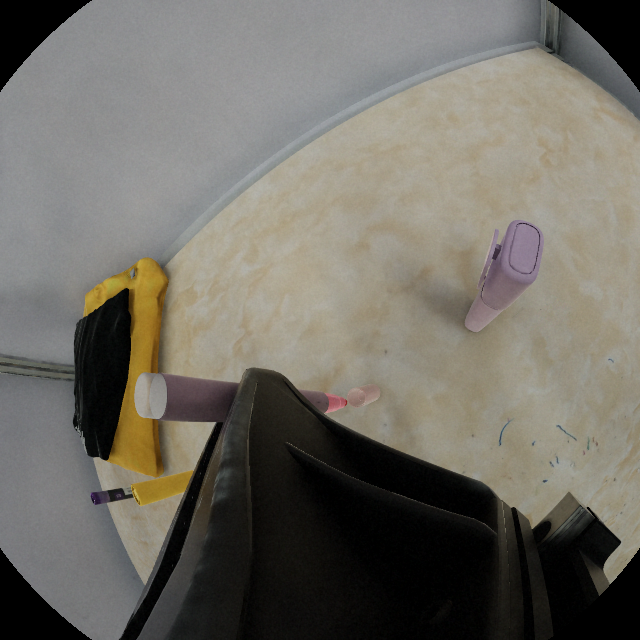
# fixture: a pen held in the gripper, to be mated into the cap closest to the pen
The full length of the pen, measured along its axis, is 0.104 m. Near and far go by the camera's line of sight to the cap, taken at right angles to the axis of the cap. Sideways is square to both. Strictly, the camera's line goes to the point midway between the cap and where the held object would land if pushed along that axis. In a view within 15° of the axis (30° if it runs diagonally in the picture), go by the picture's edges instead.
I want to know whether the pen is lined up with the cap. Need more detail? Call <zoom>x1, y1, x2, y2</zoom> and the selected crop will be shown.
<zoom>290, 350, 390, 450</zoom>
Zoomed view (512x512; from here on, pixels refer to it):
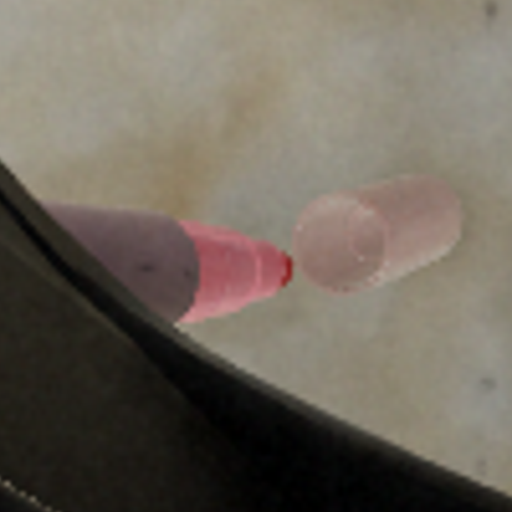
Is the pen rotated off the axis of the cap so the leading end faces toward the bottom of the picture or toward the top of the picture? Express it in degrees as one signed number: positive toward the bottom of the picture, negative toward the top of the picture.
7
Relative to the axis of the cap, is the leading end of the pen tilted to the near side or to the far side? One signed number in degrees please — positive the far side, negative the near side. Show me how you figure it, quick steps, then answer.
Leading end at [284, 268]
30 mm back along its center line: [122, 273]
If it were straight, that would be at [169, 306]
The difference has a component of 36.9 px to the far side
At about 10.86 px/mm, that's 36.9 / 10.86 = 3.4 mm
Its tail end leans asin(3.4 / 30) = 7° that way, so its leading end points to the near side
=> -7
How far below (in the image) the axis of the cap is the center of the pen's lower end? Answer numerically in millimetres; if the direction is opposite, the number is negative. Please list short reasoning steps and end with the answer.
Leading end at [284, 268], cap at [340, 244]
Gap along the axis ≈ 23.0 mm
Pushed straight in, it lands at [346, 247]
Its miss has a component of 4.9 px toward the bottom of the picture
Scale that way ≈ 8.35 px/mm
Offset = 4.9 / 8.35 = 0.6 mm
=> 0.6
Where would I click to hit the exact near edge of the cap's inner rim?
[382, 230]
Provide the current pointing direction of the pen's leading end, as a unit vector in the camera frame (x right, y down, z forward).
[0.54, 0.24, 0.81]
